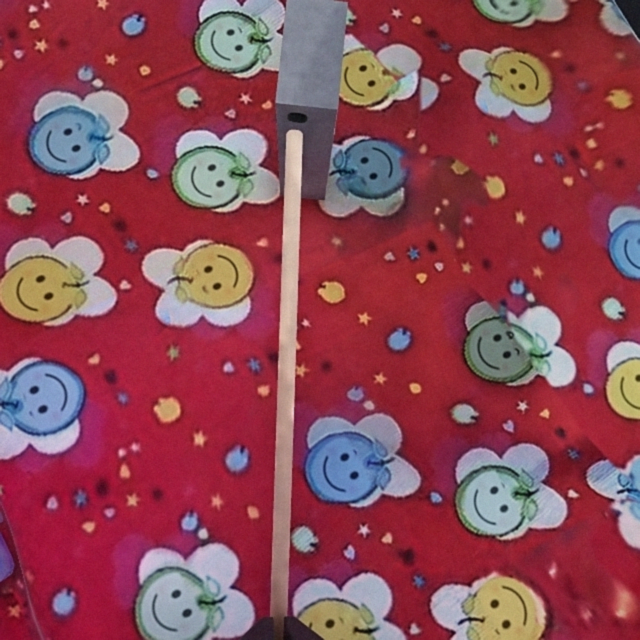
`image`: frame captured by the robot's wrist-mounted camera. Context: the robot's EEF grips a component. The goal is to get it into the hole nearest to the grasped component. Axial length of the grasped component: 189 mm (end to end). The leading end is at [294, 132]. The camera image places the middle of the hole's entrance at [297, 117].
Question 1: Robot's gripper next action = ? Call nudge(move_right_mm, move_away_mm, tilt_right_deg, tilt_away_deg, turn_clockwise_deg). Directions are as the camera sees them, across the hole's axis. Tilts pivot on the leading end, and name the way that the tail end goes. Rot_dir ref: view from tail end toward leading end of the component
nudge(0.3, 2.3, -4, 0, 0)
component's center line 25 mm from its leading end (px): [291, 215]
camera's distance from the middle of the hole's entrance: 19.7 cm
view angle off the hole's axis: 63 deg
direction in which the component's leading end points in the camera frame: [0.02, -0.98, 0.18]
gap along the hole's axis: 6.0 mm
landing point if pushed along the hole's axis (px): [296, 113]
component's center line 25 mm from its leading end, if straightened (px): [285, 215]
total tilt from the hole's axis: 4 deg
